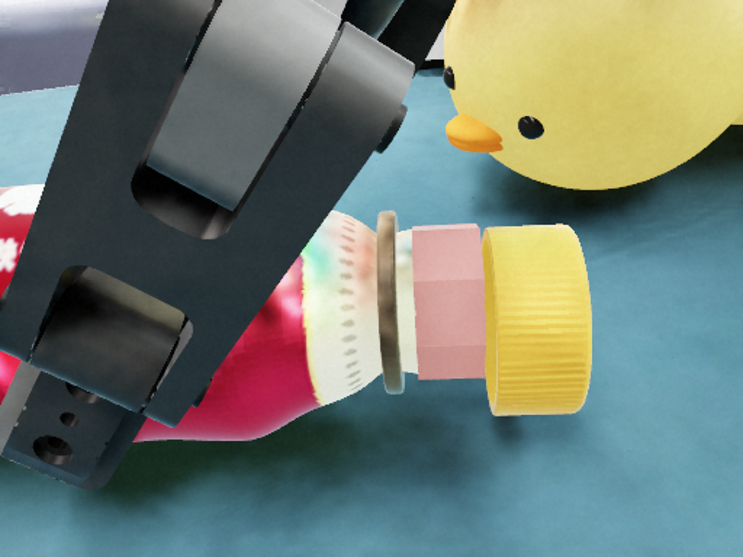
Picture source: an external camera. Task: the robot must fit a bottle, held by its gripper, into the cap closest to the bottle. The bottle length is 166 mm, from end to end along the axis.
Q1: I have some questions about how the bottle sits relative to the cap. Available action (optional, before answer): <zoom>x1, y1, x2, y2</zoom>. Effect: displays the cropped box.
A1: <zoom>220, 90, 610, 480</zoom>
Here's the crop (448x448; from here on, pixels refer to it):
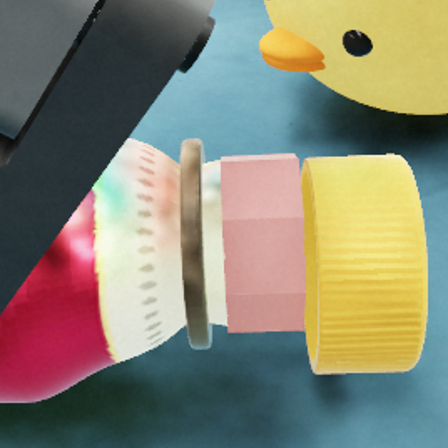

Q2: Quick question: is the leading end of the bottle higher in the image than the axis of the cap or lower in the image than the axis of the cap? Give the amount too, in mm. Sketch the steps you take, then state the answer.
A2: Leading end at [299, 239], cap at [308, 265]
Gap along the axis ≈ 1.3 mm
Pushed straight in, it lands at [306, 239]
Its miss has a component of 26.0 px toward the top of the picture
Scale that way ≈ 5.81 px/mm
Offset = 26.0 / 5.81 = 4.5 mm
Answer: 4.5 mm higher
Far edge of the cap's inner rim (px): [301, 264]
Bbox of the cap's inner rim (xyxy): [300, 170, 318, 361]
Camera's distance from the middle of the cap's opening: 15.4 cm
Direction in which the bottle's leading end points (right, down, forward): [1.00, -0.04, -0.08]
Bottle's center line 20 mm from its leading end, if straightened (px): [183, 243]
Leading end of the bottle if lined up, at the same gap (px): [300, 265]
